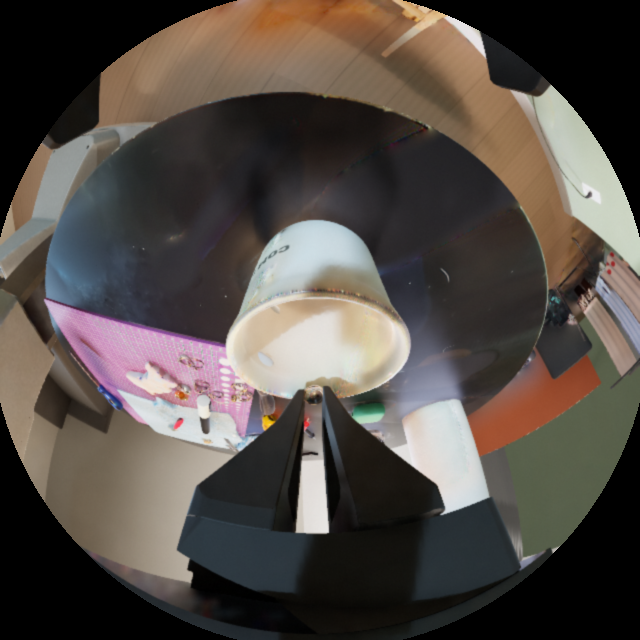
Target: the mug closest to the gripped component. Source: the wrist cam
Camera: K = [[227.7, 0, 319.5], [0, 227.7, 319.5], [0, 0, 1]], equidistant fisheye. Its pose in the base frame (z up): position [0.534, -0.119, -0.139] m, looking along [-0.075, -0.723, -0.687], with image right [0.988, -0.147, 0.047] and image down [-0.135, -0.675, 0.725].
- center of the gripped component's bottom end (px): [314, 394]
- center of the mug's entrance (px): [316, 364]
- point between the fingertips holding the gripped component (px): [313, 397]
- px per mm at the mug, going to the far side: 1.3
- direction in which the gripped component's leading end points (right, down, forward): [-0.05, -0.40, 0.91]
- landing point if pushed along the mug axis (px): [313, 388]
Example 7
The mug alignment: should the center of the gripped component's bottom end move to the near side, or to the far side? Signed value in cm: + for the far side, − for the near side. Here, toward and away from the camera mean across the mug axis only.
-2.29
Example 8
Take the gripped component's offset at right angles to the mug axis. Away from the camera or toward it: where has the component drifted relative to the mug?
Away from it
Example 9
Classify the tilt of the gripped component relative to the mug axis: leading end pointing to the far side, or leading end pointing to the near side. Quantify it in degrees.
far side, 23°
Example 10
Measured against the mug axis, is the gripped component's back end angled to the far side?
no
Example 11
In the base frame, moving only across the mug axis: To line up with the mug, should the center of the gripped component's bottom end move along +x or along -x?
+x
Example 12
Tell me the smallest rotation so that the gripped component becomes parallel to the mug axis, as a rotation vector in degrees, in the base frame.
[23, -4, 0]
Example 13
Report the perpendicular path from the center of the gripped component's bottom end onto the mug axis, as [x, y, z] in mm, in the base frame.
[5.0, 22.5, 0.0]
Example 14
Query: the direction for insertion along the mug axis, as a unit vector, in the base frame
[0.00, 0.00, -1.00]
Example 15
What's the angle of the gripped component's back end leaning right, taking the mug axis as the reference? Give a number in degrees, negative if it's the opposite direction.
0
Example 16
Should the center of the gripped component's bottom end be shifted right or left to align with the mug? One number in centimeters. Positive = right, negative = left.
+0.17
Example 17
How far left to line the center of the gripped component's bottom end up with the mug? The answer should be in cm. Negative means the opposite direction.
-0.17
